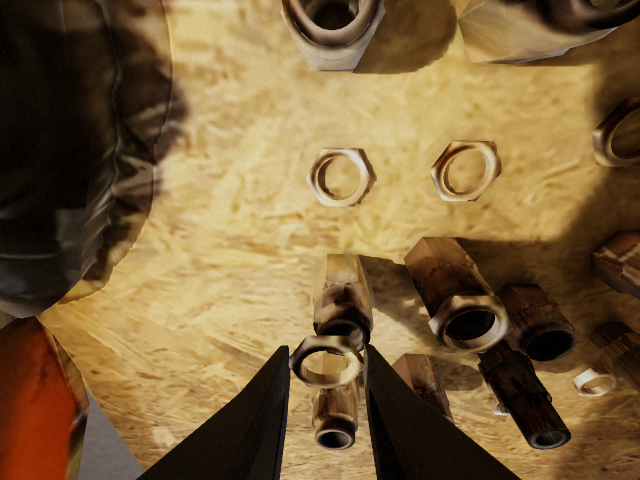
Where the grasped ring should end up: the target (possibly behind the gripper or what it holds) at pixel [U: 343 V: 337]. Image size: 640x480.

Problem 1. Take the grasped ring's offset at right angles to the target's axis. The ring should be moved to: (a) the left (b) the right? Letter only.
b
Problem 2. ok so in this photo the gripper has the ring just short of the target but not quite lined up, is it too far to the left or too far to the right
too far to the left
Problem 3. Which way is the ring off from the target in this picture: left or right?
left
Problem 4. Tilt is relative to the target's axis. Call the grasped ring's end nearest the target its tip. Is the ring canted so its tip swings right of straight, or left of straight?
Left
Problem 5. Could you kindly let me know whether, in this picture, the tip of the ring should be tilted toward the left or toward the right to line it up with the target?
The tip should be tilted toward the right.
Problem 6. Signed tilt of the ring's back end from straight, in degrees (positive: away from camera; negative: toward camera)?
+2°
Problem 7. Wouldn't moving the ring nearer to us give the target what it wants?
Yes
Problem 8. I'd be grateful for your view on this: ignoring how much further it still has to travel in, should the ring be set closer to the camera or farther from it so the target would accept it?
closer
